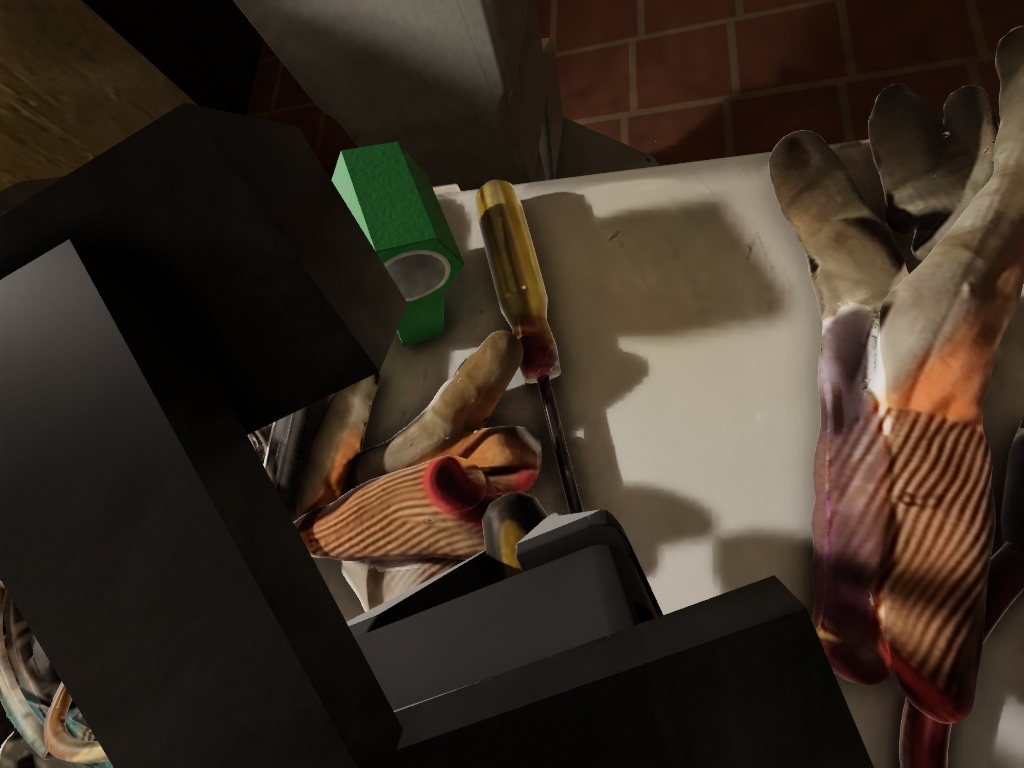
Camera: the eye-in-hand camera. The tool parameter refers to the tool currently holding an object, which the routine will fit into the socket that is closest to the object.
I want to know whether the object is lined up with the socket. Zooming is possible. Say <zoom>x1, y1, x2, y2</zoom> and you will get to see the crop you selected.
<zoom>280, 180, 670, 570</zoom>
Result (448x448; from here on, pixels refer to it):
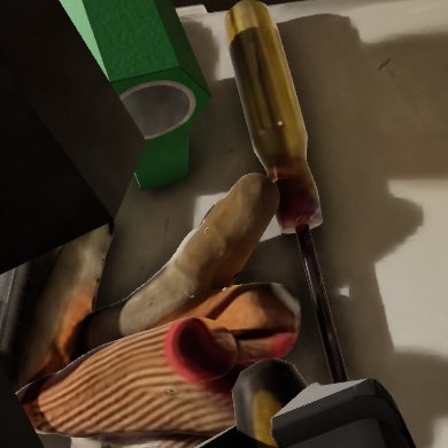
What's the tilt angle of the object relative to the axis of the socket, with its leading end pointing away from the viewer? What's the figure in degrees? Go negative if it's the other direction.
0
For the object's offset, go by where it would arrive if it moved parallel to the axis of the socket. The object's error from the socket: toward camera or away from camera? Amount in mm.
Away from camera, 5.5 mm.
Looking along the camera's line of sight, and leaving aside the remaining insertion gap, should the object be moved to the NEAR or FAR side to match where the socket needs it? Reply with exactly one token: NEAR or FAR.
NEAR
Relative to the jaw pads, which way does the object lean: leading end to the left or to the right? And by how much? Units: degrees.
left, 1°
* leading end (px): (256, 361)
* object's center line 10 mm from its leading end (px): (268, 391)
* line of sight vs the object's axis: 87°
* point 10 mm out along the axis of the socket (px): (160, 134)
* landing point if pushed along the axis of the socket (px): (164, 117)
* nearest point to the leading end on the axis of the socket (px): (245, 365)
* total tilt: 1°
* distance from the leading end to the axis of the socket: 6.6 mm
